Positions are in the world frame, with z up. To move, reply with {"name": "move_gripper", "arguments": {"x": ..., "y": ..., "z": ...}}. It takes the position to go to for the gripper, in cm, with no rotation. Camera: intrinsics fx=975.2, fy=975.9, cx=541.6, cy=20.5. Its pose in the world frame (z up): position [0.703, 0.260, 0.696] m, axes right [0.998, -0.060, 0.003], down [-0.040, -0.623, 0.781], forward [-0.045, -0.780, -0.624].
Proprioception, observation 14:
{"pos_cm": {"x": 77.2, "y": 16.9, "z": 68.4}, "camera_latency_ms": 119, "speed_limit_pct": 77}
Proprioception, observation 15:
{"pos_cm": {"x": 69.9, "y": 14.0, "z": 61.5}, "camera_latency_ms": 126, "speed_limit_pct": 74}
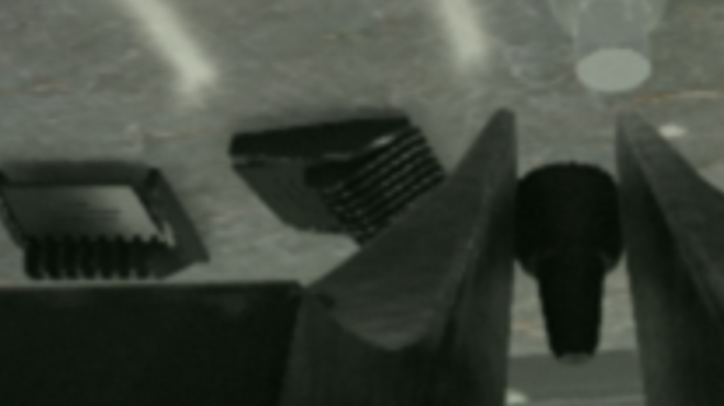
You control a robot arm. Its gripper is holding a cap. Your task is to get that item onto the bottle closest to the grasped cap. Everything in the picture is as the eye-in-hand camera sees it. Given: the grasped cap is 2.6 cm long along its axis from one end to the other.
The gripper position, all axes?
{"x": 69.9, "y": 14.0, "z": 61.5}
